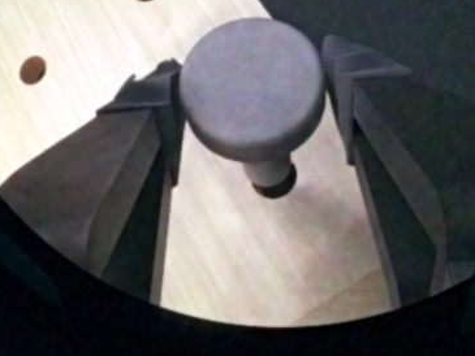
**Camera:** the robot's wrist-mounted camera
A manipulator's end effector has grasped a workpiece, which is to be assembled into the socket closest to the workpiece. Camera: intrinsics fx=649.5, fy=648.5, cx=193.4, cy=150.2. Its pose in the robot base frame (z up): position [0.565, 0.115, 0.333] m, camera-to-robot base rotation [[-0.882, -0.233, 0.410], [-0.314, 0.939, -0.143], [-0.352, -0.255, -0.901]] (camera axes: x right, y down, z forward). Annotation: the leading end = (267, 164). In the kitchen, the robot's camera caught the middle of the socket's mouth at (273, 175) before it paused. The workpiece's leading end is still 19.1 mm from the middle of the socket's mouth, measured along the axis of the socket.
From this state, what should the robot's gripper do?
Tilt the workpiece's rear end 11° to the left and 7° toward the bottom of the picture, pivoting on its leading end. Move the workpiece 2.7 mm to the left and 1.1 mm toward the top of the picture. Then slide it straight in.

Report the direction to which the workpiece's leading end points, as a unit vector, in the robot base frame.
[0.13, 0.17, -0.98]

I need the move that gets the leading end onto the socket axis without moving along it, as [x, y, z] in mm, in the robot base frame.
[2.9, -0.2, 0.0]
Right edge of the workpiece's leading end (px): (291, 164)
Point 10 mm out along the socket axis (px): (265, 168)
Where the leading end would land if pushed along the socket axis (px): (281, 178)
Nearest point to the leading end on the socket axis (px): (258, 161)
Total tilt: 13°
